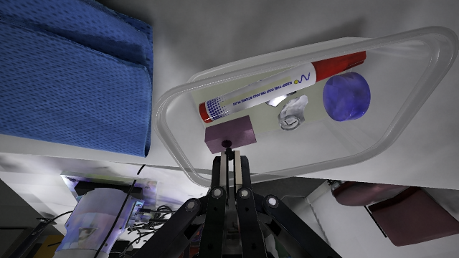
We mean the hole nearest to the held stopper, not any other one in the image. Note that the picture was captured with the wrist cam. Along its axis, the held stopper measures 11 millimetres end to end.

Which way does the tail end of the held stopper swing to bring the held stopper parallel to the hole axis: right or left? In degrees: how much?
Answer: 0 deg
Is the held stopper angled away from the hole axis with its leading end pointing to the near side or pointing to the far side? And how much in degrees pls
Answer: Unclear from this view: probably between 8 deg to the near side and 22 deg to the far side. I'd look again from closer, or from another side.
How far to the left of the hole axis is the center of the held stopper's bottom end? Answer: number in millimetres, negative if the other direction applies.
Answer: -1.5
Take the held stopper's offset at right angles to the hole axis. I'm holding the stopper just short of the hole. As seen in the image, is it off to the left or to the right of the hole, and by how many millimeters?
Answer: To the right, 1.5 mm
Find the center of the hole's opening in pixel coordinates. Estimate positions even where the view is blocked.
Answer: x=226, y=143
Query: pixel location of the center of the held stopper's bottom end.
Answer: x=228, y=149
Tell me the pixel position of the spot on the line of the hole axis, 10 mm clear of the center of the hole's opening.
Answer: x=227, y=151
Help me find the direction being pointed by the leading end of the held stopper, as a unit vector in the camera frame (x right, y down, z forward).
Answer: [-0.05, -0.50, 0.86]
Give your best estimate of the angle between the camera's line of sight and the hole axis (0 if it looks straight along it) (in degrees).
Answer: 46
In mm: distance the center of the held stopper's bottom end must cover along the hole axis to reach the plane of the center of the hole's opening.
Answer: 7.4 mm
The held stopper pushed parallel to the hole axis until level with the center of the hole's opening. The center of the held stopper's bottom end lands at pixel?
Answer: x=228, y=143
